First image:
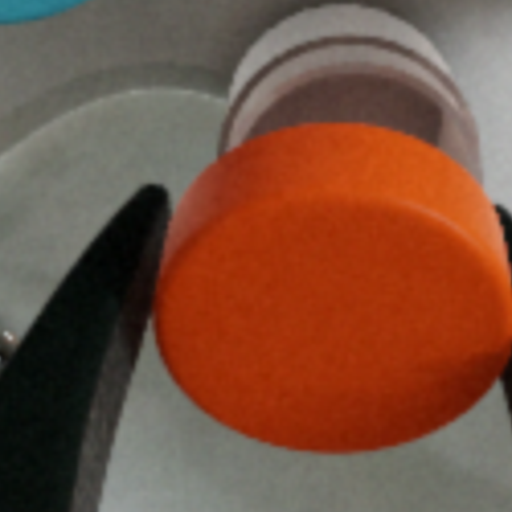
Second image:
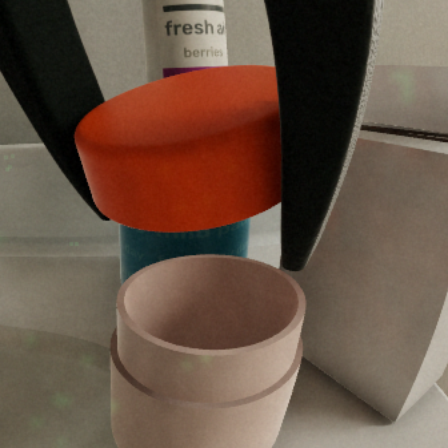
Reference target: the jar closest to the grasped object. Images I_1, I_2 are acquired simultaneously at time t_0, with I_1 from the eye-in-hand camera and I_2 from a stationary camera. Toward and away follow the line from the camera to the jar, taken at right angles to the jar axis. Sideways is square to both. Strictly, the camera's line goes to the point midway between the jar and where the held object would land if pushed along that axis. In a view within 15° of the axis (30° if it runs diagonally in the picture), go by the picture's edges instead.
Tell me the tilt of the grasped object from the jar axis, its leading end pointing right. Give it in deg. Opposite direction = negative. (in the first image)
4
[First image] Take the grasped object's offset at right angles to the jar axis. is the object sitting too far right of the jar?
no
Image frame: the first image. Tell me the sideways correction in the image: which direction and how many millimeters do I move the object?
Right, 4.6 mm
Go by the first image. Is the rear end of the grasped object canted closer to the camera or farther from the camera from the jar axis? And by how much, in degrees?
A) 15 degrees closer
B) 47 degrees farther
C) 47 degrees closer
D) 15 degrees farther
D
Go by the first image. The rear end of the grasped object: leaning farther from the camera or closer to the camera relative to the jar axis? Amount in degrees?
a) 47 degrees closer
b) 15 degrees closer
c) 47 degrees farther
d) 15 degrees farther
d
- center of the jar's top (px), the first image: [353, 190]
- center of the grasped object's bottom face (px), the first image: [335, 265]
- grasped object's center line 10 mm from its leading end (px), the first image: [334, 307]
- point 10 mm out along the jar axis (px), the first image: [356, 209]
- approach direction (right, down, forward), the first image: [0.03, -0.44, 0.90]
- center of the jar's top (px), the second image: [212, 295]
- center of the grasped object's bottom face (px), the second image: [201, 166]
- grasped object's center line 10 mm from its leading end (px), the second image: [194, 128]
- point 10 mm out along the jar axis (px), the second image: [214, 262]
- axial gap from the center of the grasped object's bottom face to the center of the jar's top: 34.6 mm
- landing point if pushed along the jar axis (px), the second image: [197, 290]
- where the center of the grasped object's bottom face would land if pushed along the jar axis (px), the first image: [329, 190]
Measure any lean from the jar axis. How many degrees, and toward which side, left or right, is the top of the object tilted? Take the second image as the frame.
10 degrees, left
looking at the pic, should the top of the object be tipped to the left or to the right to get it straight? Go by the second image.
right
